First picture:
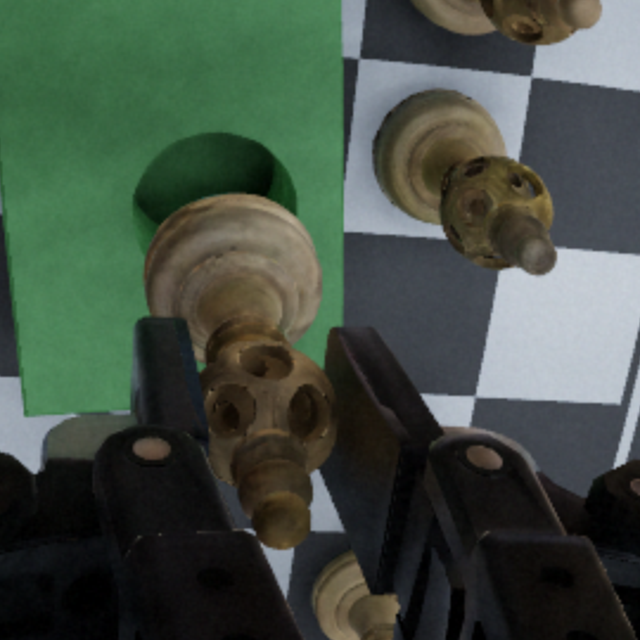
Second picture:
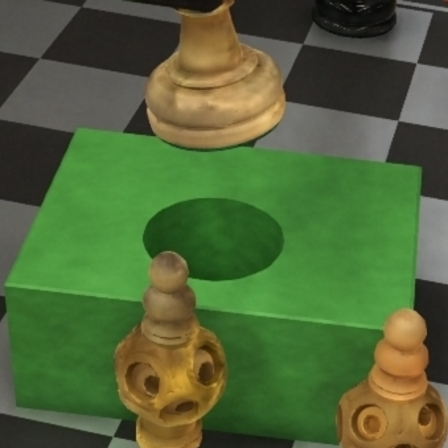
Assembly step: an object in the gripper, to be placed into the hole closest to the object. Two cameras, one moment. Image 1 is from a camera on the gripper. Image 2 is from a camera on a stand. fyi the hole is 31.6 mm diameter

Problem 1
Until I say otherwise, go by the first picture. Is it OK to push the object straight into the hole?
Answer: Not yet. Tilt the object's tail end 3° to the right and 8° toward the viewer, pivoting on its leading end. Then slide it straight in.
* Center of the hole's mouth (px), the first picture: (215, 212)
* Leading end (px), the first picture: (229, 267)
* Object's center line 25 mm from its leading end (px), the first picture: (244, 347)
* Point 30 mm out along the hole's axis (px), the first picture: (232, 266)
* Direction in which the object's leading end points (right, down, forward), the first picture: [-0.02, -0.59, 0.81]
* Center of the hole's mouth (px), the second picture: (214, 237)
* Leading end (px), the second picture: (218, 118)
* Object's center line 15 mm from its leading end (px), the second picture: (209, 52)
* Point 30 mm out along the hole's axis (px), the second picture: (217, 122)
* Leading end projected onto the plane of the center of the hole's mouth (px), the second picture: (214, 236)
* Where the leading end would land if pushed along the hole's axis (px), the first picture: (212, 212)
